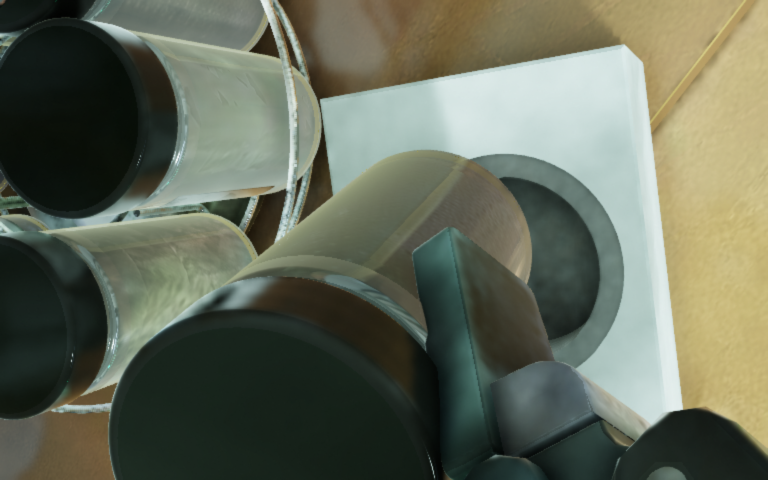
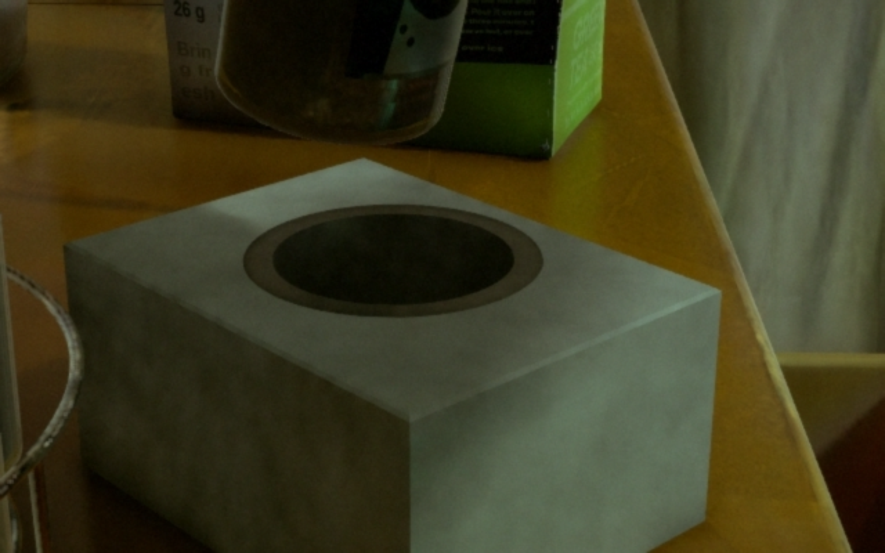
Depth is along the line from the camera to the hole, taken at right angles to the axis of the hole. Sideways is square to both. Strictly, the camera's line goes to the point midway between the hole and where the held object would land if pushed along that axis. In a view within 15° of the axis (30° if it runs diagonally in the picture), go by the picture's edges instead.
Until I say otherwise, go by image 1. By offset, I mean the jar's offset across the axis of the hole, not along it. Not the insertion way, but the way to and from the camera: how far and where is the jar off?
3.3 mm too far from the camera
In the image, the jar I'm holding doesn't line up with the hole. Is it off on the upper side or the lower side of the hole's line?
upper
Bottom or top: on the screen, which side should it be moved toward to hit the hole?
bottom
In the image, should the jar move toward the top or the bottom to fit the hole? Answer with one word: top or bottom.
bottom
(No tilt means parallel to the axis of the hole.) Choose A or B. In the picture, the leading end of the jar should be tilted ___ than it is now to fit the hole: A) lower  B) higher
A
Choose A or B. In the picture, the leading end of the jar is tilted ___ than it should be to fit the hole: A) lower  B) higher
B
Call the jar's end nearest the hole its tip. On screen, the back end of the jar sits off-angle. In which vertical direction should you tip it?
Up
